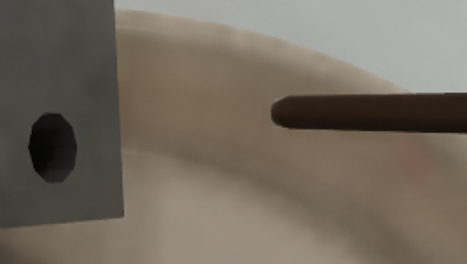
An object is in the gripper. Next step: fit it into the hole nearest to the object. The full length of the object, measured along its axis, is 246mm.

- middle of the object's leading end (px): (276, 112)
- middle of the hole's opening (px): (53, 147)
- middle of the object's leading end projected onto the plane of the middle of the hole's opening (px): (73, 132)
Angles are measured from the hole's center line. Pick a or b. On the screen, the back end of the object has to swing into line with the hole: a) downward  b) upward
b
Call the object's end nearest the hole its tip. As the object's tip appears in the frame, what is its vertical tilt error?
Tip tilted up
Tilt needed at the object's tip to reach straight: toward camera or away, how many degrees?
Away, 4°
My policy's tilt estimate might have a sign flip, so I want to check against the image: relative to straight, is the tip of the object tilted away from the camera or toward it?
The tip is tilted toward the camera.
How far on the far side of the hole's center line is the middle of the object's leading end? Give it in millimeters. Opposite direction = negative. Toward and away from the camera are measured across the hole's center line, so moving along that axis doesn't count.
+4.3
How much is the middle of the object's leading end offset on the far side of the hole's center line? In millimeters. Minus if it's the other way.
+4.3
